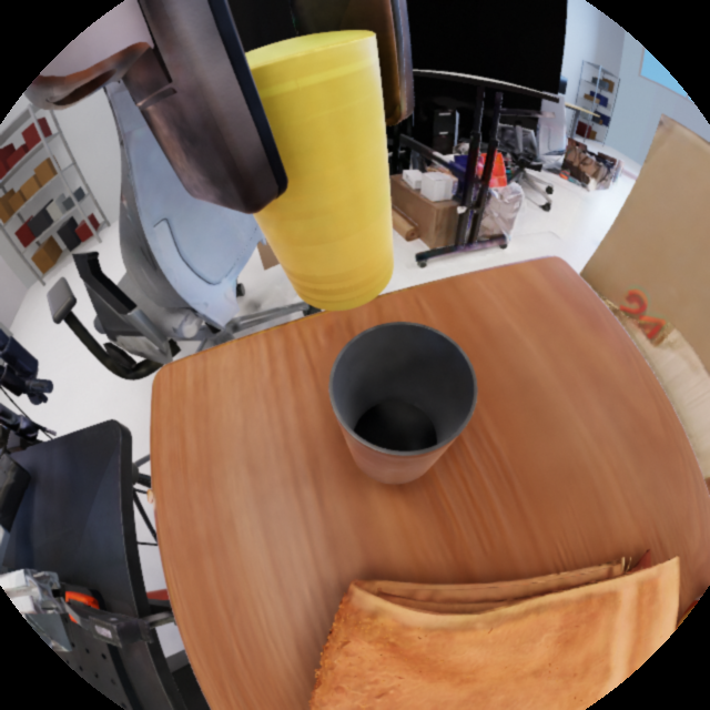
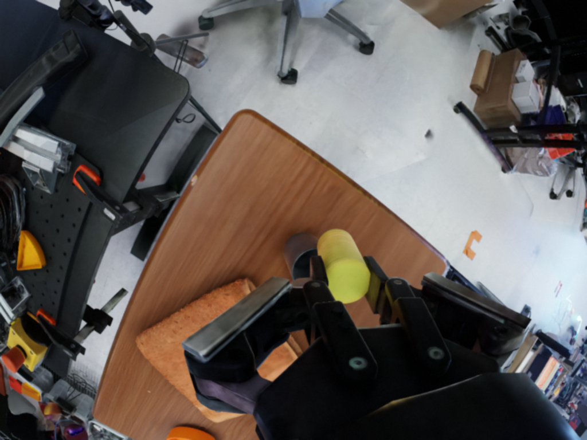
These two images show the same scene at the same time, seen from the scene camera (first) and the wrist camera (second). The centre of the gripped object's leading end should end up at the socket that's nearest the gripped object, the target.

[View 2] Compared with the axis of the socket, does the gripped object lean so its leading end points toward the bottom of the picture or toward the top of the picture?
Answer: Up
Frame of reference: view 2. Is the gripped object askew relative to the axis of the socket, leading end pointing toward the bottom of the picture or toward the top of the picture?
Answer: Up
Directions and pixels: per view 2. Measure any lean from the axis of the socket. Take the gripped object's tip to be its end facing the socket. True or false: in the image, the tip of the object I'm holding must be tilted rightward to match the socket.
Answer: False
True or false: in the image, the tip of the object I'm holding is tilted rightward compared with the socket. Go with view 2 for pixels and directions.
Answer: True
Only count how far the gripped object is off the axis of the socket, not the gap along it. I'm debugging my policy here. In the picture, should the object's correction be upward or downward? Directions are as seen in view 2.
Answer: Downward
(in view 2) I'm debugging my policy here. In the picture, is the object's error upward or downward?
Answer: Upward
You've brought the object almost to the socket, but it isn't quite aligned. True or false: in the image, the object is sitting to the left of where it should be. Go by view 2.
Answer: False
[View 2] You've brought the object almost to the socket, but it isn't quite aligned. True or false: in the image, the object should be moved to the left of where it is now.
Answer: True
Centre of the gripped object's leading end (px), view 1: (341, 266)
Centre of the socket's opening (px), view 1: (404, 380)
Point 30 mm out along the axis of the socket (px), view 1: (413, 311)
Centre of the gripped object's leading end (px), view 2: (335, 246)
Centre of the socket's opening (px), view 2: (315, 271)
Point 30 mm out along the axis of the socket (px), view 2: (325, 285)
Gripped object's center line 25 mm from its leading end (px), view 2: (339, 259)
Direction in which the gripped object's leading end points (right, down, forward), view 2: [0.04, -0.26, 0.96]
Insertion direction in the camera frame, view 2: [-0.16, -0.18, 0.97]
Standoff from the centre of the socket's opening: 21 mm
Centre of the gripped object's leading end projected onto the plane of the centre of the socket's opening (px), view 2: (328, 239)
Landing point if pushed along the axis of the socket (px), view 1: (348, 315)
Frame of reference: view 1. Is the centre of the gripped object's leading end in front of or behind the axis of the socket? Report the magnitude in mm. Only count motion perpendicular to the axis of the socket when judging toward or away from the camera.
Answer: Behind, 26 mm
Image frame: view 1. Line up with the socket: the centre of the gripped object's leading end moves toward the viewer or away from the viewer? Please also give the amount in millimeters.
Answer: Toward, 26 mm
